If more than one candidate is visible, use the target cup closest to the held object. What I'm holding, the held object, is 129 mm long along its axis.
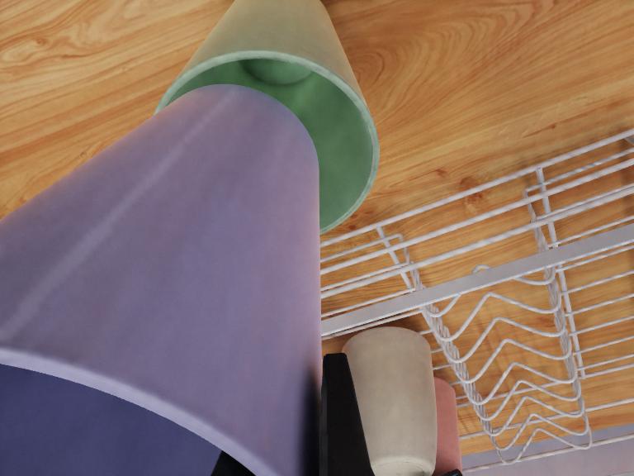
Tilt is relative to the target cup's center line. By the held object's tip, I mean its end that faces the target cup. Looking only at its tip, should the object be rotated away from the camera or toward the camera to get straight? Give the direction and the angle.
Toward the camera, 5°

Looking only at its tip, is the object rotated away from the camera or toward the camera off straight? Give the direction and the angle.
Away from the camera, 5°

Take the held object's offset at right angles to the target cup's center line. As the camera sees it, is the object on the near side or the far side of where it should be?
the near side

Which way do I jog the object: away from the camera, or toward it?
away

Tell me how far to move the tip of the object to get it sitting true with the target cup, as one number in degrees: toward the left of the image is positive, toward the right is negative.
8°

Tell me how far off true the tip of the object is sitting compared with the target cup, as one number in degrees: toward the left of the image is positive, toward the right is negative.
-8°

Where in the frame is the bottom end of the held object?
(237, 163)

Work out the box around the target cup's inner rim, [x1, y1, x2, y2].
[156, 59, 372, 240]

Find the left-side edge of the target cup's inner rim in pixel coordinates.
(155, 144)

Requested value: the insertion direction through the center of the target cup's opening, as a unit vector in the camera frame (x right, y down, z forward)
[-0.01, -0.67, 0.74]

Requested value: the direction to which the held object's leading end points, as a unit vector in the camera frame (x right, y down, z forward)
[0.10, -0.58, 0.81]

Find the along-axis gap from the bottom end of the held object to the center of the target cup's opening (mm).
8.0

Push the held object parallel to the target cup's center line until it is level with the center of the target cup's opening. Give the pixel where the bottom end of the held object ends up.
(239, 151)
